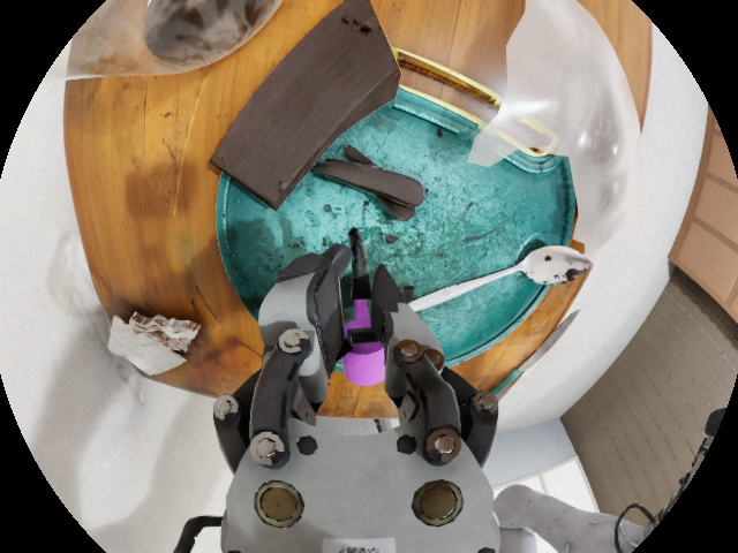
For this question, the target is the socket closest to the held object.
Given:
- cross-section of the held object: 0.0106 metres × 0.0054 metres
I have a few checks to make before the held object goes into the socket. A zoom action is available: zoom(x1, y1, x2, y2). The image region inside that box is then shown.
zoom(310, 220, 460, 370)
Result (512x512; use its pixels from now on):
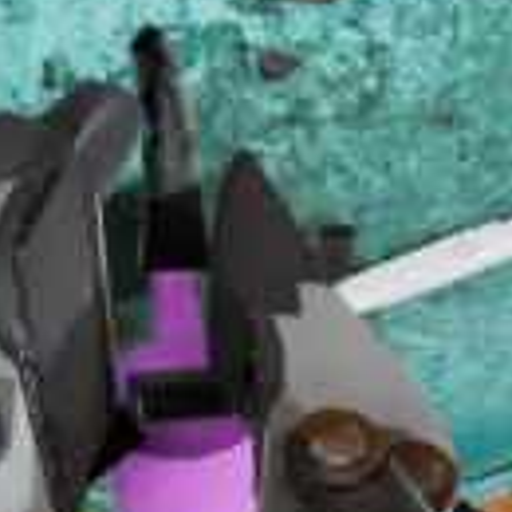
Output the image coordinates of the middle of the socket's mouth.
(183, 394)
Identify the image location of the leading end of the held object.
(174, 264)
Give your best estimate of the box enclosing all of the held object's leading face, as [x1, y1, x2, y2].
[139, 249, 209, 277]
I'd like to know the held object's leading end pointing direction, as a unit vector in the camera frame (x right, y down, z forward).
[0.05, 0.78, 0.62]
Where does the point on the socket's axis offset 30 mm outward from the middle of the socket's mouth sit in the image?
(173, 252)
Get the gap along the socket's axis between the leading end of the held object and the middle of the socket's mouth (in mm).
27.7
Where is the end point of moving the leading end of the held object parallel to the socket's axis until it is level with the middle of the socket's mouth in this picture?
(183, 393)
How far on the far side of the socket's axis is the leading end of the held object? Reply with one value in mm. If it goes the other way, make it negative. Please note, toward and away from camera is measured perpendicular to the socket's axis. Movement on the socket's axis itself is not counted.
0.2
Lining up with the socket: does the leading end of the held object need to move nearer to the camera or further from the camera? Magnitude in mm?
0.2 mm nearer
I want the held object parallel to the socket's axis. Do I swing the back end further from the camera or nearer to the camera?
further
